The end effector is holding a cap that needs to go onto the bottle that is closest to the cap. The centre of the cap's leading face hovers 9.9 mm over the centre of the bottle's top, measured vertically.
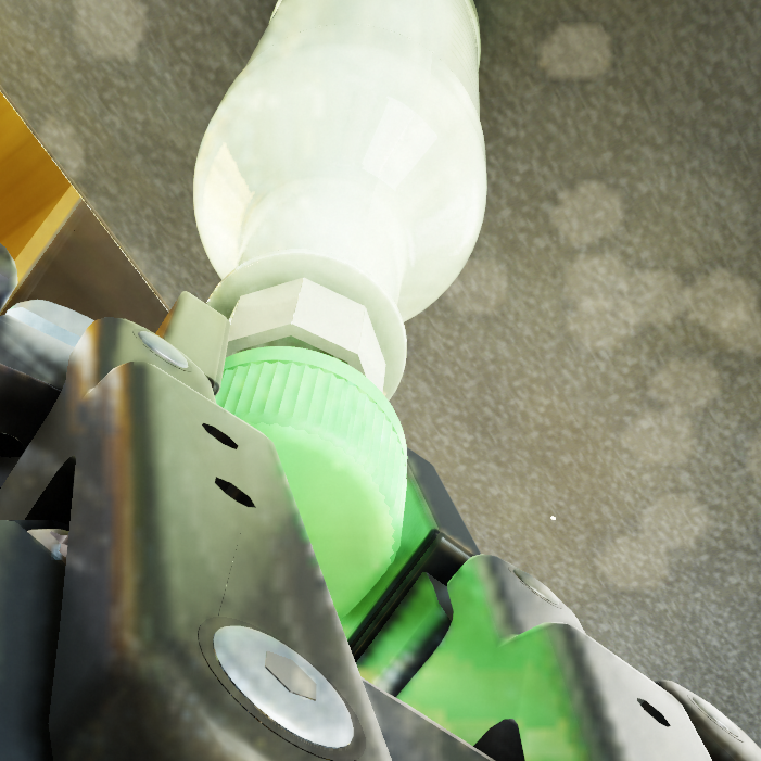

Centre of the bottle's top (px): [287, 406]
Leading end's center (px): [285, 455]
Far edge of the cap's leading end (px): [263, 549]
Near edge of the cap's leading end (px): [310, 348]
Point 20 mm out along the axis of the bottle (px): [264, 506]
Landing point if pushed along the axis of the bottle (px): [296, 408]
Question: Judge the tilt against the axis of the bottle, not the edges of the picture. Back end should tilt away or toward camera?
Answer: away
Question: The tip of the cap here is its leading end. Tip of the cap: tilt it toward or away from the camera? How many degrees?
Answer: Toward, 2°
